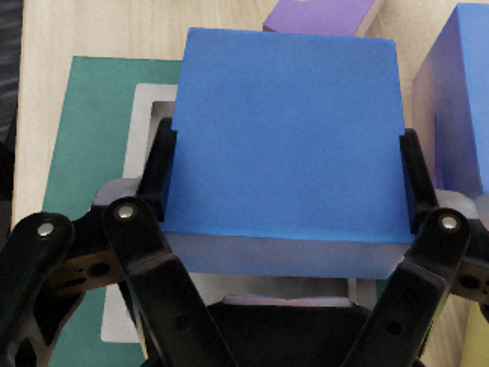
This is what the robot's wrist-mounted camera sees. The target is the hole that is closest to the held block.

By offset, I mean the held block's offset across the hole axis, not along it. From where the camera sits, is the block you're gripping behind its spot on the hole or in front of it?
Behind

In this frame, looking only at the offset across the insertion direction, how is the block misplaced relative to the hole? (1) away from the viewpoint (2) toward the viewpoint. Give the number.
1

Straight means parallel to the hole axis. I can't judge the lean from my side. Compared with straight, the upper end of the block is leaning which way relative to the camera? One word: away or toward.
away

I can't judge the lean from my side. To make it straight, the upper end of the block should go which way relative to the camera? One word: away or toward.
toward

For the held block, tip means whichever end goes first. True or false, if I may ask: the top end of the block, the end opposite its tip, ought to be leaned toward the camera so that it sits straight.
True

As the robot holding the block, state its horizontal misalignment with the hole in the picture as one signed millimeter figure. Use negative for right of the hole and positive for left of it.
-12.9 mm

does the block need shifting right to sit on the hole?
no

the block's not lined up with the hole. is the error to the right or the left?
to the right
